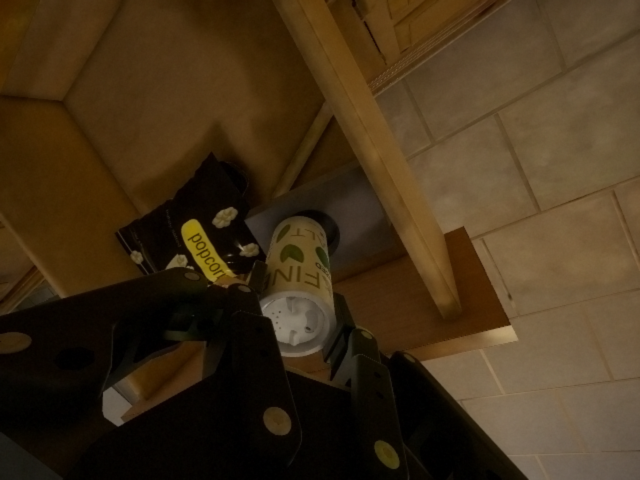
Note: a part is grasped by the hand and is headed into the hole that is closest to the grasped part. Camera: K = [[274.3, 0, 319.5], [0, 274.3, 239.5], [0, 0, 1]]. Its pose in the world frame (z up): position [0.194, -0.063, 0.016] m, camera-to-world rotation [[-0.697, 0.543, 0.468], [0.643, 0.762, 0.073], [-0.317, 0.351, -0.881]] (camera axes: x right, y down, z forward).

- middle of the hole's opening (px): (310, 237)
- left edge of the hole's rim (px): (280, 237)
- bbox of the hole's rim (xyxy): [280, 209, 339, 263]
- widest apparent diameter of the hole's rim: 59 px
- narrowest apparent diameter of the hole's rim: 54 px
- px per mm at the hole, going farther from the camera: 1.2
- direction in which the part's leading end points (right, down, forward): [-0.03, -0.44, 0.90]
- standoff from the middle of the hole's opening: 1.0 mm
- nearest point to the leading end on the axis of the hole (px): (310, 238)
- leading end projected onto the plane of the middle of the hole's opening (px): (299, 239)
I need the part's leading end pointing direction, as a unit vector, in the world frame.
[0.20, -0.29, -0.94]
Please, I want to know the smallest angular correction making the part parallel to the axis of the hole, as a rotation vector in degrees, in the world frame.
[0, -1, 0]
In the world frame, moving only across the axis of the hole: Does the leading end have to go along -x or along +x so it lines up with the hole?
-x
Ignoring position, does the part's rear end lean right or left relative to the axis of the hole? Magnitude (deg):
left, 1°
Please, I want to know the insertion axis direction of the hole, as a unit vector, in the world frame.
[0.22, -0.29, -0.93]
